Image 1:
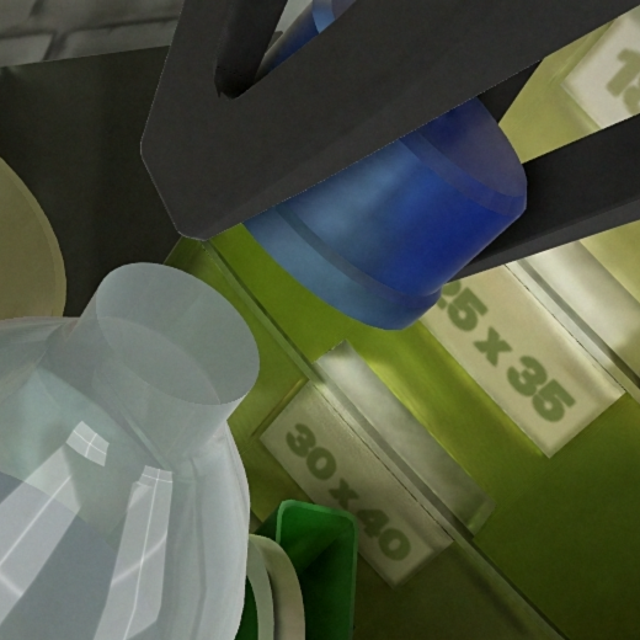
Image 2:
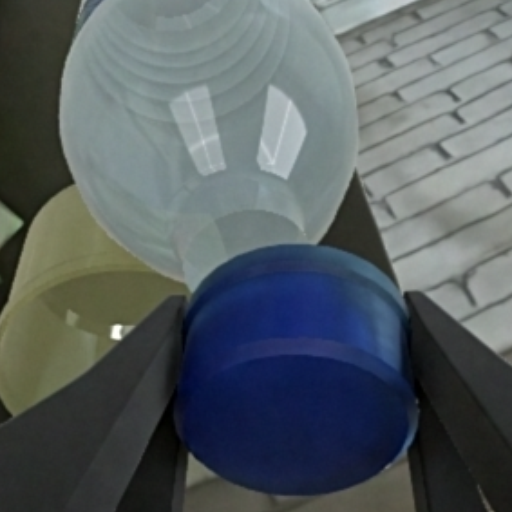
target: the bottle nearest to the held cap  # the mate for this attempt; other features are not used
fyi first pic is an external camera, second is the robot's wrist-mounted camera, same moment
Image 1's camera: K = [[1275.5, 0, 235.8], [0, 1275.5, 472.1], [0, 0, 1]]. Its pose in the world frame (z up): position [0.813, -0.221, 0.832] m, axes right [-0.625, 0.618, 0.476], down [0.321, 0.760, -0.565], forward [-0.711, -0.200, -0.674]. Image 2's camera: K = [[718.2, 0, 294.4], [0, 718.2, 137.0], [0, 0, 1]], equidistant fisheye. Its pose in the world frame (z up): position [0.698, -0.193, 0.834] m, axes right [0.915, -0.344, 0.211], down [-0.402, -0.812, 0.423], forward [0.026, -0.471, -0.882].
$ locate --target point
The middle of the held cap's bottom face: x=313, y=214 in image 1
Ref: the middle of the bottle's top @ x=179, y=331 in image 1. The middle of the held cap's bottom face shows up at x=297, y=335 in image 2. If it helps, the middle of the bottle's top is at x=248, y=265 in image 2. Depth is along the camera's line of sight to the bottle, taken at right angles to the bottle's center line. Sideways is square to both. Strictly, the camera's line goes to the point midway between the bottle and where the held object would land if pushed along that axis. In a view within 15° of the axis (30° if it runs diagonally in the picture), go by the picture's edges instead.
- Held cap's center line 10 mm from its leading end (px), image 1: x=370, y=156
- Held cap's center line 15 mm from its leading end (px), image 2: x=296, y=406
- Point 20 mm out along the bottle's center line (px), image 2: x=266, y=329
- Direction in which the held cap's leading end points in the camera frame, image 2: [0.01, -0.45, 0.89]
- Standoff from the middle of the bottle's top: 33.4 mm
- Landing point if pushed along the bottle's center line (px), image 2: x=260, y=223
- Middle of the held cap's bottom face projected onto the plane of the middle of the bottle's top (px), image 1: x=187, y=385
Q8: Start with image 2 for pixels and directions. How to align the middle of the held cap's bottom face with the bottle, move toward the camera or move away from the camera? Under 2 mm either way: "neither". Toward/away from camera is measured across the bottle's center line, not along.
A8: Away
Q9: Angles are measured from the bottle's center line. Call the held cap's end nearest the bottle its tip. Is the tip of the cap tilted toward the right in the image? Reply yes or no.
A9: yes
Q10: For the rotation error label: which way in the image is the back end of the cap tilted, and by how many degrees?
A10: Left, 13°
